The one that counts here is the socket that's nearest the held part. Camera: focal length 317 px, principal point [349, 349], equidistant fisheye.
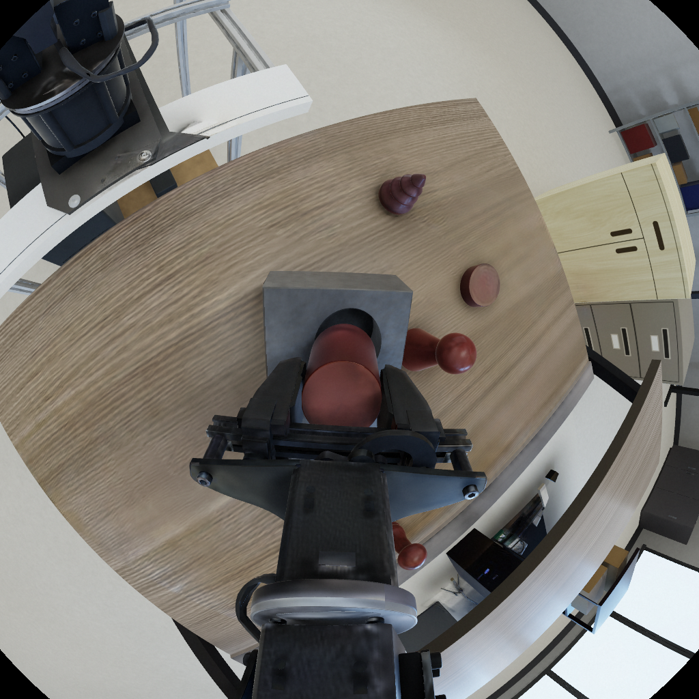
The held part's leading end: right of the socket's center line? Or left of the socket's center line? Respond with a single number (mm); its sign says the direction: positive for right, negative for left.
-4.4
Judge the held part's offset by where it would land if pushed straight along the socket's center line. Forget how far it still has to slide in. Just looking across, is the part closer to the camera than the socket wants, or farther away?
farther away
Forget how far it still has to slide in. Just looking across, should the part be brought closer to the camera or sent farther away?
closer
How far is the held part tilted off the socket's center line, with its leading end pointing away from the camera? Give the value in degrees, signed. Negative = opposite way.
2
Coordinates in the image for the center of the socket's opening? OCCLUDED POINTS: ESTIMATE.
[348, 345]
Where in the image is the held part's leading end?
[343, 358]
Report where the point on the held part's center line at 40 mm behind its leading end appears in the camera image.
[343, 402]
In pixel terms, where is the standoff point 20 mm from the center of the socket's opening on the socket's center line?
[353, 363]
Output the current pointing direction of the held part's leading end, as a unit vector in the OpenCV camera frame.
[-0.02, -0.44, 0.90]
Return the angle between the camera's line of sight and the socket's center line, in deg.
27°
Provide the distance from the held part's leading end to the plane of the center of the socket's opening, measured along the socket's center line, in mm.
2.0 mm
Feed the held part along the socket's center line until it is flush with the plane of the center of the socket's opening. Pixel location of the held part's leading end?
[342, 357]
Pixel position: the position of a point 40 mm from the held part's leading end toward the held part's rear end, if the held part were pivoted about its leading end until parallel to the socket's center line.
[352, 402]
